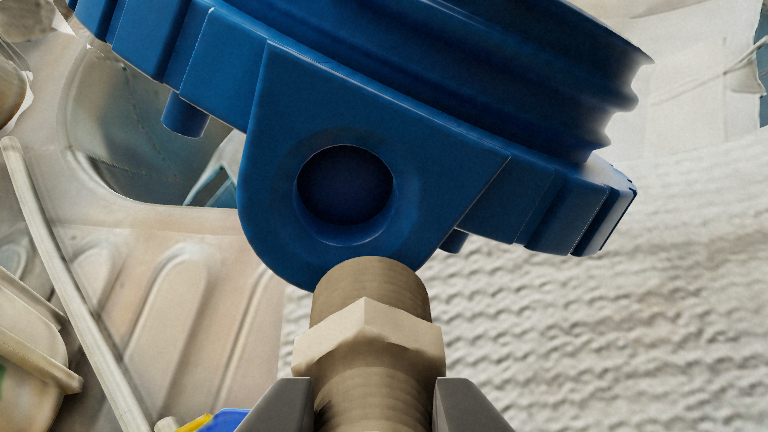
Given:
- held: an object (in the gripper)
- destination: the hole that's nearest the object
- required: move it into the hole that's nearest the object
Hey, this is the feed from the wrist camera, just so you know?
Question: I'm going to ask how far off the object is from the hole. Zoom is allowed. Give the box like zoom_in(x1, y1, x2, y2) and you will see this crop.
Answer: zoom_in(170, 2, 600, 432)
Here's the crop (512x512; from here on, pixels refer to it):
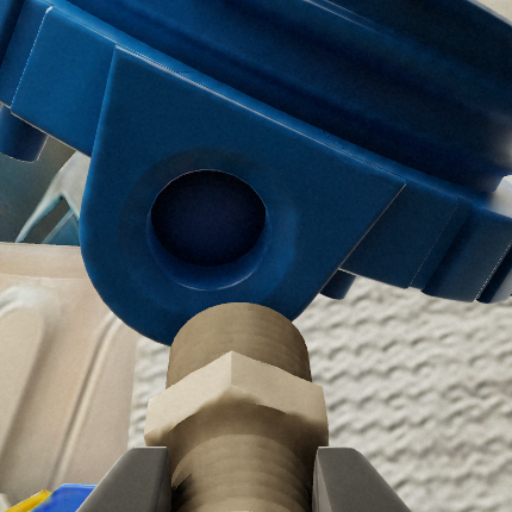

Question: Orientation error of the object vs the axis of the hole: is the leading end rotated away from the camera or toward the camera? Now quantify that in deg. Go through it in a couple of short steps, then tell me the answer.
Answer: If it were straight, the object would be seen about 25° from end-on
It's seen about 33° from end-on
Its tail end leans 33 - 25 = 8° away from the camera, so its leading end points toward the camera
=> Toward, 8°

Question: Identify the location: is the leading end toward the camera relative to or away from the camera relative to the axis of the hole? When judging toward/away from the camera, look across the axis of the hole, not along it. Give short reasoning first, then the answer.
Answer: Leading end at (238, 359), hole at (208, 236)
Gap along the axis ≈ 14.5 mm
Pushed straight in, it lands at (235, 304)
Its miss has a component of 69.3 px away from the camera
Scale that way ≈ 8.61 px/mm
Offset = 69.3 / 8.61 = 8.0 mm
=> Away

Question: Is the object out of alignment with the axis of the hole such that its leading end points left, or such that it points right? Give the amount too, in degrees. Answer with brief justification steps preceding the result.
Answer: Leading end at (238, 359)
20 mm back along its center line: (240, 501)
If it were straight, that would be at (245, 472)
The difference has a component of 5.6 px left
At about 13.21 px/mm, that's 5.6 / 13.21 = 0.4 mm
Its tail end leans asin(0.4 / 20) = 1° that way, so its leading end points right
=> Right, 1°
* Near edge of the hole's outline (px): (206, 157)
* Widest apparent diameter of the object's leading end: 139 px
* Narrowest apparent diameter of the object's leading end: 117 px
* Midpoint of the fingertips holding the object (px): (241, 508)
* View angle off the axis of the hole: 17°
